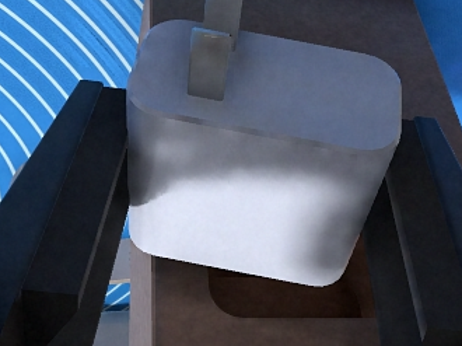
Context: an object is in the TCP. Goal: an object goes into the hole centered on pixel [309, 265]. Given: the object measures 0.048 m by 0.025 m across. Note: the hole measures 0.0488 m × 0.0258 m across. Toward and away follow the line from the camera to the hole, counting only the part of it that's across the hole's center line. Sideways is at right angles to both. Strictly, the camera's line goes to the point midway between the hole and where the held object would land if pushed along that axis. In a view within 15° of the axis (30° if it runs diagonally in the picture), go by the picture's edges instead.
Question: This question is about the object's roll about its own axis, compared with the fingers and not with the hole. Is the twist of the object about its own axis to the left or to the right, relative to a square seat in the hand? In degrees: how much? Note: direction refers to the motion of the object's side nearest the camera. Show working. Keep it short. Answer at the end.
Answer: Across its leading end, its midline runs from [136, 201] to [347, 242]
Square in the fingers, that would run from [134, 209] to [347, 233]
So it's rolled about 5° to the left
Final answer: Left, 5 degrees
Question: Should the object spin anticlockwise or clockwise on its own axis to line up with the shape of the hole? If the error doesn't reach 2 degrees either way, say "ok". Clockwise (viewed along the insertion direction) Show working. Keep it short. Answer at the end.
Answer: Across its leading end, its midline runs from [136, 201] to [347, 242]
Matched to the hole, that would run from [132, 224] to [345, 219]
So it's rolled about 14° clockwise
Final answer: Anticlockwise
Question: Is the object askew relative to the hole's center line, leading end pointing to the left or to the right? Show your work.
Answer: Leading end at [241, 221]
50 mm back along its center line: [272, 61]
If it were straight, that would be at [302, 66]
The difference has a component of 28.6 px to the left
At about 5.78 px/mm, that's 28.6 / 5.78 = 4.9 mm
Its rear end leans asin(4.9 / 50) = 6° that way, so its leading end points to the right
Final answer: Right
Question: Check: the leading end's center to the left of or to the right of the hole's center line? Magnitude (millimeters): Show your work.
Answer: Leading end at [241, 221], hole at [309, 265]
Gap along the axis ≈ 11.0 mm
Pushed straight in, it lands at [231, 247]
Its miss has a component of 77.9 px to the left
Scale that way ≈ 4.28 px/mm
Offset = 77.9 / 4.28 = 18.2 mm
Final answer: Left, 18.2 mm
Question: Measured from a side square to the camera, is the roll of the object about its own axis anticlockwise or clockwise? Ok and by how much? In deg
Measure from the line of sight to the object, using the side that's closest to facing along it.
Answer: 0 degrees
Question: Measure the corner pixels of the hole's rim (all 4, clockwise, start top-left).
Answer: [204, 215], [392, 222], [417, 317], [210, 317]
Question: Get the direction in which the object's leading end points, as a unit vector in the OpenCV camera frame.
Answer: [-0.12, 0.68, 0.72]
